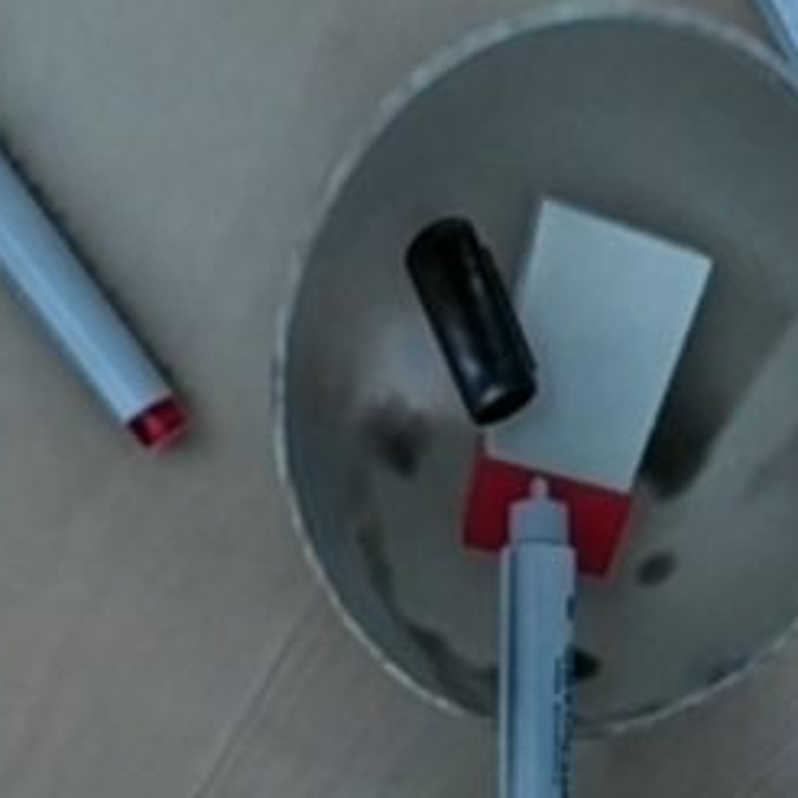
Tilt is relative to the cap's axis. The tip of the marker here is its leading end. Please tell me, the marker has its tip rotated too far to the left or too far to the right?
Too far to the right.
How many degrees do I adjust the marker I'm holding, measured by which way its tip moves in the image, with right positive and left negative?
-25°
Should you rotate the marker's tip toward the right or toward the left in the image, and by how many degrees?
Toward the left, 25°
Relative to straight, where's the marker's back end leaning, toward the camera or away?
It's leaning toward the camera.
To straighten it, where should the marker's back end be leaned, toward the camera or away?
It should be leaned away from the camera.
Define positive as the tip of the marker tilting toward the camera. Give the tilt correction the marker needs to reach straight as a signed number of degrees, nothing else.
3
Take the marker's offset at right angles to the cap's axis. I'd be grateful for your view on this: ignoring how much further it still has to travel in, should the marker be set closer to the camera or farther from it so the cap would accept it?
farther
